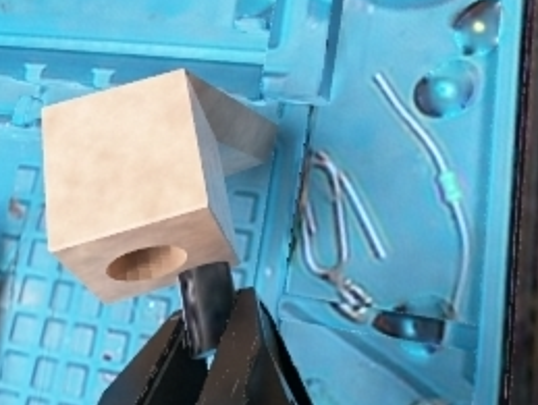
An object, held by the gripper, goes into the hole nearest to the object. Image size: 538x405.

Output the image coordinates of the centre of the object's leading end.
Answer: [203, 269]

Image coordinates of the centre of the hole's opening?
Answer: [147, 264]

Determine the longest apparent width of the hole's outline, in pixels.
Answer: 83

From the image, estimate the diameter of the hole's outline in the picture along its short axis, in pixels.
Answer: 32

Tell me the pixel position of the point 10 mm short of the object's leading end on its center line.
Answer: [215, 334]

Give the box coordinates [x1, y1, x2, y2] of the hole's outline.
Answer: [106, 245, 187, 281]

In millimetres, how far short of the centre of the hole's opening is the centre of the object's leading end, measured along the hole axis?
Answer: 3 mm

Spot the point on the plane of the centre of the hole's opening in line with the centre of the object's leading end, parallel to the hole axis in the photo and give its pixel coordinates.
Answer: [200, 251]

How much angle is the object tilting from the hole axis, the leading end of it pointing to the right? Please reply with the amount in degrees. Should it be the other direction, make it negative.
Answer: -2

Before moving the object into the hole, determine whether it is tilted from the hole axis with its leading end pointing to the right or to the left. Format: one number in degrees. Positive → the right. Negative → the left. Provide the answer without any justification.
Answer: -2

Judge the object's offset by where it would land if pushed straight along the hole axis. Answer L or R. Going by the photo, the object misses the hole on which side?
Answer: R

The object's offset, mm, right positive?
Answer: 9 mm

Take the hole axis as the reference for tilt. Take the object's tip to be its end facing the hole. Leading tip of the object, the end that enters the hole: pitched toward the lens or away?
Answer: Toward the lens

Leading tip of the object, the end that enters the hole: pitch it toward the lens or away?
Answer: Away

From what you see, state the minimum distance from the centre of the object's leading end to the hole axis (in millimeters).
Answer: 9
